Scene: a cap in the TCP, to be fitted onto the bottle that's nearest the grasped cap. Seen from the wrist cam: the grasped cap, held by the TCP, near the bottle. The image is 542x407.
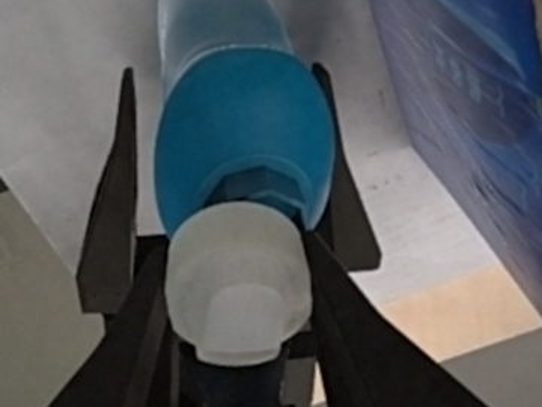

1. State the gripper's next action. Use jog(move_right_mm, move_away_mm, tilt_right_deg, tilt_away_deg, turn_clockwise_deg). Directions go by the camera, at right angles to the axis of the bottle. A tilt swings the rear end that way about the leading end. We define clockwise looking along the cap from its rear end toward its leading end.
jog(6.6, -1.2, 4, 0, 0)

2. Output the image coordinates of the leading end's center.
[236, 256]

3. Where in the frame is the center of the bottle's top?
[260, 234]

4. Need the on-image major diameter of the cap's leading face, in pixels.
134 px

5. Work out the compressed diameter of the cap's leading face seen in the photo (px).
100 px

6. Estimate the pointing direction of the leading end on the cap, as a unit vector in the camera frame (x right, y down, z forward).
[-0.06, -0.49, 0.87]

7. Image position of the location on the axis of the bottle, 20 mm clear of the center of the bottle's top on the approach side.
[275, 298]

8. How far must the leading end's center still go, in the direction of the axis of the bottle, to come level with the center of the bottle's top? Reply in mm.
4.2 mm

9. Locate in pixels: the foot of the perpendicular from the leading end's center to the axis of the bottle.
[263, 246]

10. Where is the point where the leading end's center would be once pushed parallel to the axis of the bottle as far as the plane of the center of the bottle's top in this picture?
[234, 244]

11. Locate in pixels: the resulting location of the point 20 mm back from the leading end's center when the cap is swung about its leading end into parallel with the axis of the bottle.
[248, 325]
